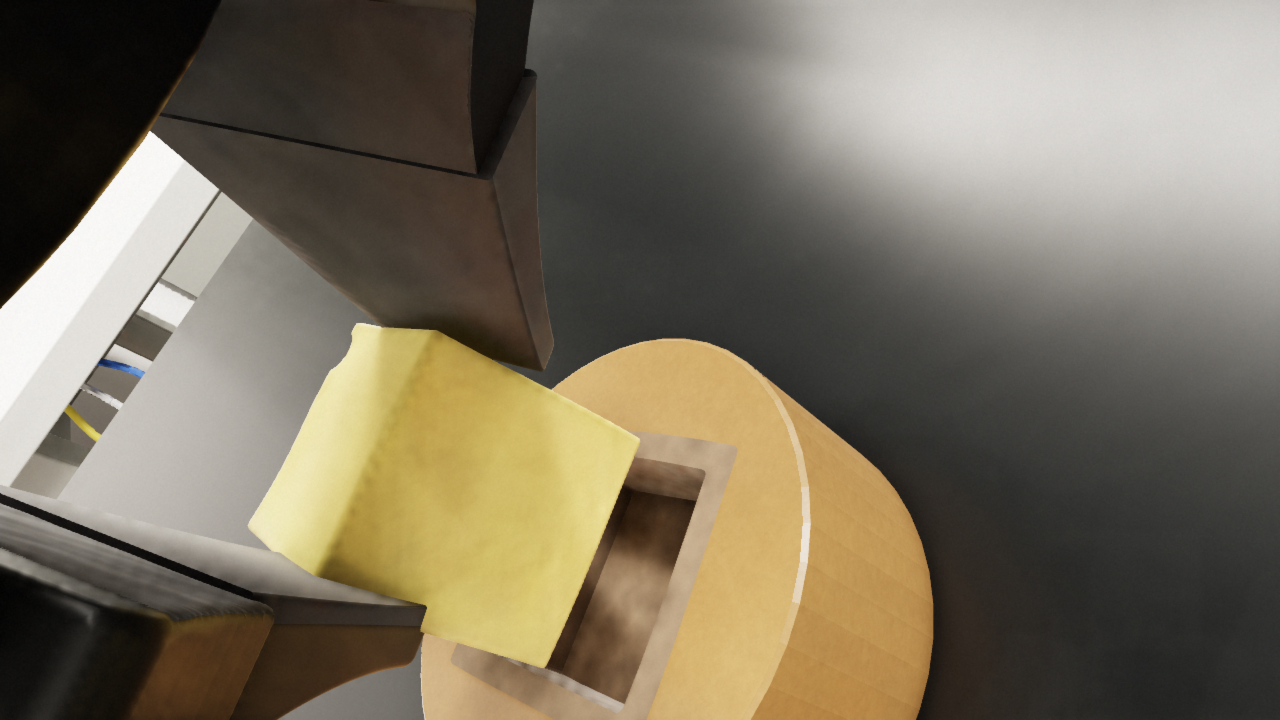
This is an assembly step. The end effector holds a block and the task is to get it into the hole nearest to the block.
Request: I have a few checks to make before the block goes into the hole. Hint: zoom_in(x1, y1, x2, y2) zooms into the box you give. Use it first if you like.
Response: zoom_in(160, 130, 750, 720)
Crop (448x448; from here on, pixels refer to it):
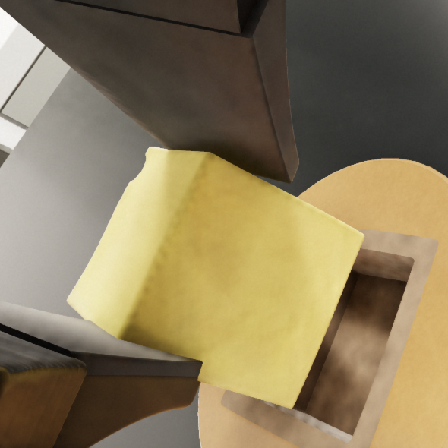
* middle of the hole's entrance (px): [322, 327]
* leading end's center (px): [287, 300]
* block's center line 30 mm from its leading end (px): [153, 243]
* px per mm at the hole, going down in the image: 4.9
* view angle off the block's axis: 59°
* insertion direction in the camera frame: [0.65, 0.46, 0.61]
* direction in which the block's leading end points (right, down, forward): [0.72, 0.44, 0.53]
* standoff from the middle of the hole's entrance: 10.6 mm
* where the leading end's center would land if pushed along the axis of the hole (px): [323, 317]

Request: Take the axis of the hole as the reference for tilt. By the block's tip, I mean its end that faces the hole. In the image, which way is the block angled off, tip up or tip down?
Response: Tip up

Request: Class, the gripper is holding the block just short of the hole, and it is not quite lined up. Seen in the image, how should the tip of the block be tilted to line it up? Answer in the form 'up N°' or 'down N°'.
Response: down 2°

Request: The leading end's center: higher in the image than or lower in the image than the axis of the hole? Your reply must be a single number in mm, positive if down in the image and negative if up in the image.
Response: -1.8

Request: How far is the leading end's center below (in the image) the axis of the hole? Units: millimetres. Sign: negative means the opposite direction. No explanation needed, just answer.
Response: -1.8

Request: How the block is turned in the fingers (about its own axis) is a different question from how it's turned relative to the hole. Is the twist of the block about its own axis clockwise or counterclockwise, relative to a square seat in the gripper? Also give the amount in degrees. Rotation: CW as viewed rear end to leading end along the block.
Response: clockwise, 6°

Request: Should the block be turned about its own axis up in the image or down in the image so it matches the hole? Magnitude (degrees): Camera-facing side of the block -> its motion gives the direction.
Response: up, 5°

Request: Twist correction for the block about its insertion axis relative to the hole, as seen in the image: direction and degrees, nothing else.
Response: counterclockwise 5°

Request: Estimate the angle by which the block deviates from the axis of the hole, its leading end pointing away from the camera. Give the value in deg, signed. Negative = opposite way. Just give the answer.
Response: -6

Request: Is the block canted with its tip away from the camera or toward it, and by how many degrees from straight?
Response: Tip toward the camera, 6°

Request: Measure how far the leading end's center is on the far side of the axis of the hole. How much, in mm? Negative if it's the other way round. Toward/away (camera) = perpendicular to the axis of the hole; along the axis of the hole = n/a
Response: +1.2

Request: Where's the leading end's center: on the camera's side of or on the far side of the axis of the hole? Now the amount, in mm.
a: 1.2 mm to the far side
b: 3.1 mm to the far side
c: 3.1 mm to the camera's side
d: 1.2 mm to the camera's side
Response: a

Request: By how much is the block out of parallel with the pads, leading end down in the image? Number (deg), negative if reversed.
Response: 0
